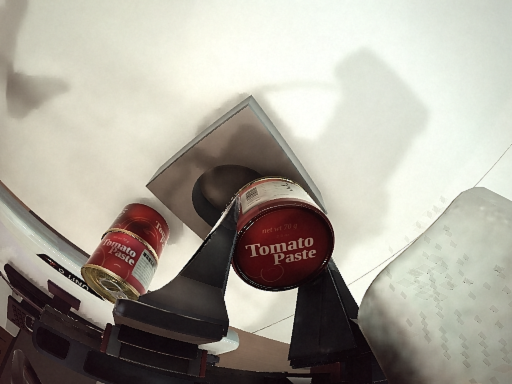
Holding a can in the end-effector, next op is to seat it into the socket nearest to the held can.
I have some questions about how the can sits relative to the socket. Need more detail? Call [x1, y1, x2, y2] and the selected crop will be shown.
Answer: [140, 70, 400, 330]
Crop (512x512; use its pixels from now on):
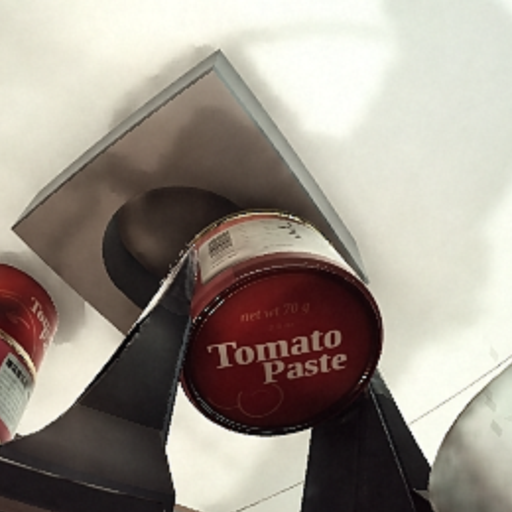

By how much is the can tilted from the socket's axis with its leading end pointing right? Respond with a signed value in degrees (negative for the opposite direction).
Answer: -7

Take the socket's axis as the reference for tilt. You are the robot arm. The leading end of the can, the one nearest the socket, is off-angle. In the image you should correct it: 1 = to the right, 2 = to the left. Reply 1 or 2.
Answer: 1

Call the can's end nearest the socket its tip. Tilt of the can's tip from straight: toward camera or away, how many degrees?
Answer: Away, 15°

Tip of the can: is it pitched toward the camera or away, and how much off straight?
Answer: Away, 15°

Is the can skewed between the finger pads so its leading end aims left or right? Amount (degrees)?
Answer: right, 3 degrees

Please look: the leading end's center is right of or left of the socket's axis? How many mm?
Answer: right, 24.7 mm

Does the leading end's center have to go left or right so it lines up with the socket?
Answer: left
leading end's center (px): (258, 291)
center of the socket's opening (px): (183, 261)
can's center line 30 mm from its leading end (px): (277, 341)
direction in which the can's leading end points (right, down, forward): [-0.11, -0.33, 0.94]
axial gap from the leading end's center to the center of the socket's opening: 9.8 mm
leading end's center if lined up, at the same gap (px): (180, 280)
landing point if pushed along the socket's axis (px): (257, 272)
